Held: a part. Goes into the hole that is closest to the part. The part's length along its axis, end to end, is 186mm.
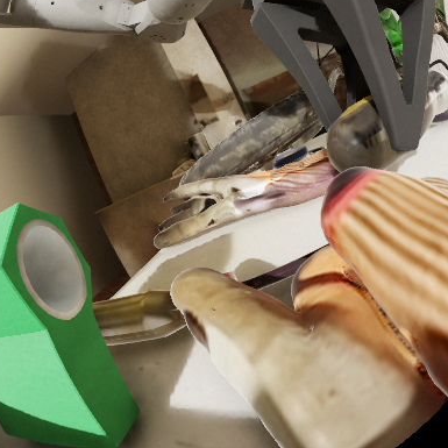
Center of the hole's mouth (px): [55, 268]
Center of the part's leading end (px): [336, 157]
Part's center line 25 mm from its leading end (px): [376, 132]
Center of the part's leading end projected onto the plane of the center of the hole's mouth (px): [67, 282]
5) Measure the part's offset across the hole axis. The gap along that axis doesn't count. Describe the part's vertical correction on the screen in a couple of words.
Move it up
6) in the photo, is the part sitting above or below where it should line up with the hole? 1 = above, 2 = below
2
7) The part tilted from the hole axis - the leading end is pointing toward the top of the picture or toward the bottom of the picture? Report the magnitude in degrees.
0.2° down
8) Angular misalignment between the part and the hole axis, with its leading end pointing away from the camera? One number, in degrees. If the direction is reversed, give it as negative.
-0.9
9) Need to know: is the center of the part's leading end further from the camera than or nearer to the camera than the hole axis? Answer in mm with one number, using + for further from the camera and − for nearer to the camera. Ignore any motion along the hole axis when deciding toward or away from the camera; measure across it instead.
3
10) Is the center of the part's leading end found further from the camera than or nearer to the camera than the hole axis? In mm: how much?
3 mm further
